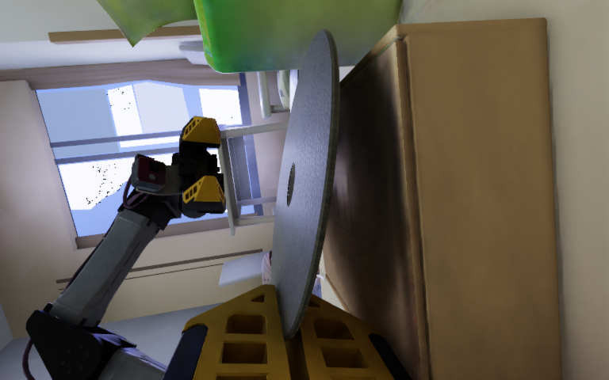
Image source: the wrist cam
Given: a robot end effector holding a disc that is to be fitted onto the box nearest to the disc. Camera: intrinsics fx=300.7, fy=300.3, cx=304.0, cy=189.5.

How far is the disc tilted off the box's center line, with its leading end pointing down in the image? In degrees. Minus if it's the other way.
+14
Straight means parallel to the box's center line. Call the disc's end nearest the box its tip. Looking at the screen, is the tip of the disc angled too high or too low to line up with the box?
Too low
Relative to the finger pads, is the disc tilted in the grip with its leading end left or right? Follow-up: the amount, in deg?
Can't tell exactly from this view: probably between 62 deg right and 96 deg right. I'd look again from closer, or from another side.
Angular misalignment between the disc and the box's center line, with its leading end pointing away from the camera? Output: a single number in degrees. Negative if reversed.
+3
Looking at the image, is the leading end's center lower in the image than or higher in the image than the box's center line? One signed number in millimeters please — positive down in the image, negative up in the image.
-12.9
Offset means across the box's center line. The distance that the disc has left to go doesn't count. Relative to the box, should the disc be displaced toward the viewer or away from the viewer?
Away from the viewer
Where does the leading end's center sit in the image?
[297, 185]
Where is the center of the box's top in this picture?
[341, 214]
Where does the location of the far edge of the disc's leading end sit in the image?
[282, 192]
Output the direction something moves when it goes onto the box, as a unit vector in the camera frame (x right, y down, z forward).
[0.98, -0.13, 0.14]
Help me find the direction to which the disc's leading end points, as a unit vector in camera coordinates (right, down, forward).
[0.98, 0.13, 0.18]
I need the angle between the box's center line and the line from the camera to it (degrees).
76 deg
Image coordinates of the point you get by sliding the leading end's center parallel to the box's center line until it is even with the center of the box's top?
[341, 180]
